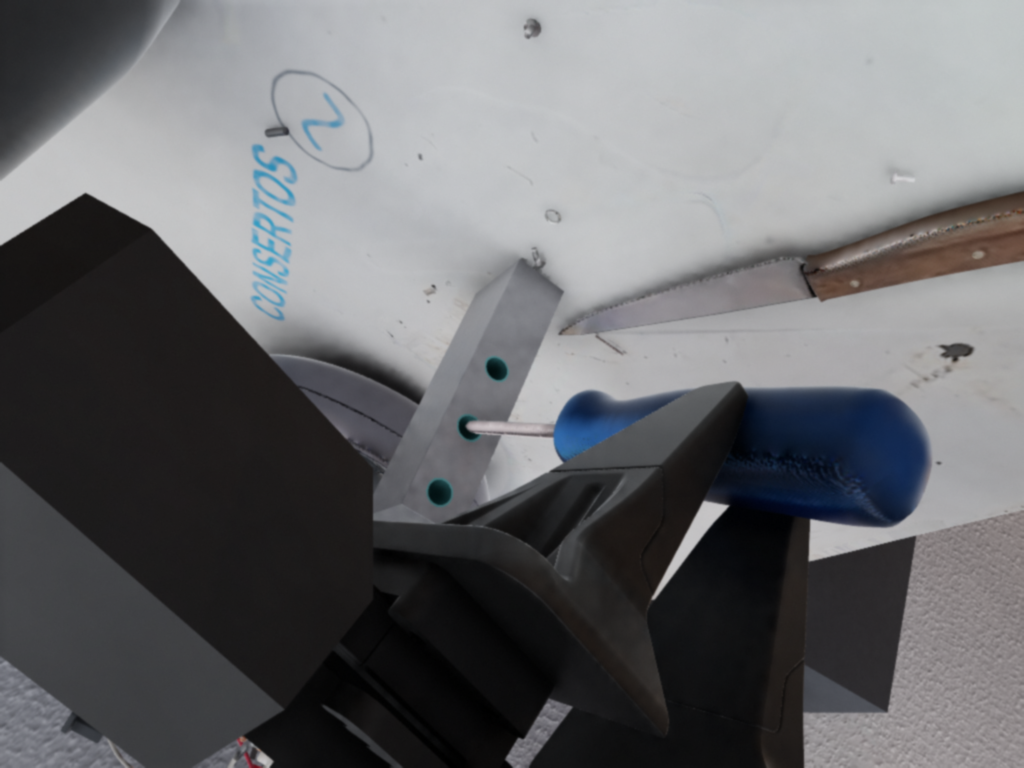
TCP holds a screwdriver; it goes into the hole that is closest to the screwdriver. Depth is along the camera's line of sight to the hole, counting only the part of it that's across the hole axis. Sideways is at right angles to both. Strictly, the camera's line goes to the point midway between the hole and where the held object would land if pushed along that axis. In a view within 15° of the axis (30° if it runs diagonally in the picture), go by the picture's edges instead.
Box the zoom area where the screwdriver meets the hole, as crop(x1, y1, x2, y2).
crop(410, 360, 510, 460)
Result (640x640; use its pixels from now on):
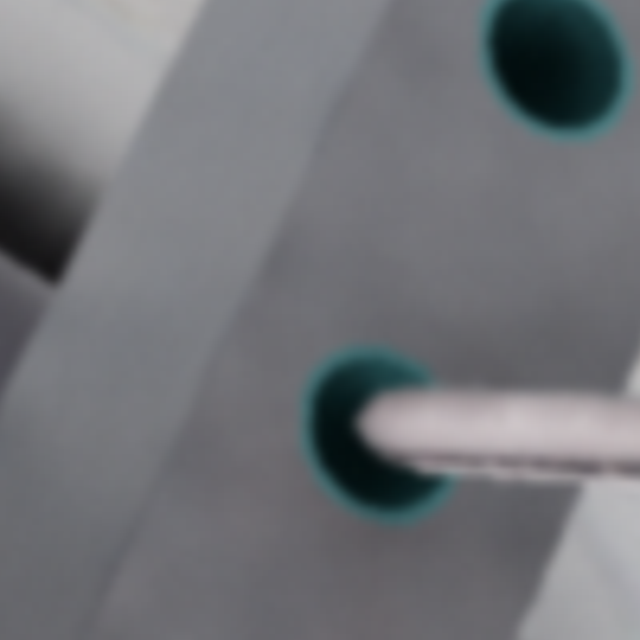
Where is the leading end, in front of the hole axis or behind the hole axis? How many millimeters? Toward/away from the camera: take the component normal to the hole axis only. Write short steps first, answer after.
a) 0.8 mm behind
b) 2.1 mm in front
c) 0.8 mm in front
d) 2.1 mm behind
Leading end at (360, 424), hole at (382, 433)
Gap along the axis ≈ 2.1 mm
Pushed straight in, it lands at (343, 432)
Its miss has a component of 34.6 px toward the viewer
Scale that way ≈ 16.23 px/mm
Offset = 34.6 / 16.23 = 2.1 mm
Answer: b
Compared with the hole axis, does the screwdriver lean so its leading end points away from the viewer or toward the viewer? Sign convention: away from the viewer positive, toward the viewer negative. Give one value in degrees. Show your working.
Leading end at (360, 424)
20 mm back along its center line: (542, 438)
If it were straight, that would be at (539, 338)
The difference has a component of 33.9 px toward the viewer
At about 17.14 px/mm, that's 33.9 / 17.14 = 2.0 mm
Its rear end leans asin(2.0 / 20) = 6° that way, so its leading end points away from the viewer
Answer: 6
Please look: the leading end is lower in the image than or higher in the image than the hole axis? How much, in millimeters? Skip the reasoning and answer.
Higher, 0.9 mm
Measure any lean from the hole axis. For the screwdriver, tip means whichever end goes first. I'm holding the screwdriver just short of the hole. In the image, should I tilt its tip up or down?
Down
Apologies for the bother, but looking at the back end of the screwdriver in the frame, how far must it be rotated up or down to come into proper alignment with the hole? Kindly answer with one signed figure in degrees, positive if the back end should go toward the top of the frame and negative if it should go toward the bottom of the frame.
+13°
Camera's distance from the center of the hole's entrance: 25.5 cm
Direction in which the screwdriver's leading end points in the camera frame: [-0.50, 0.02, 0.86]
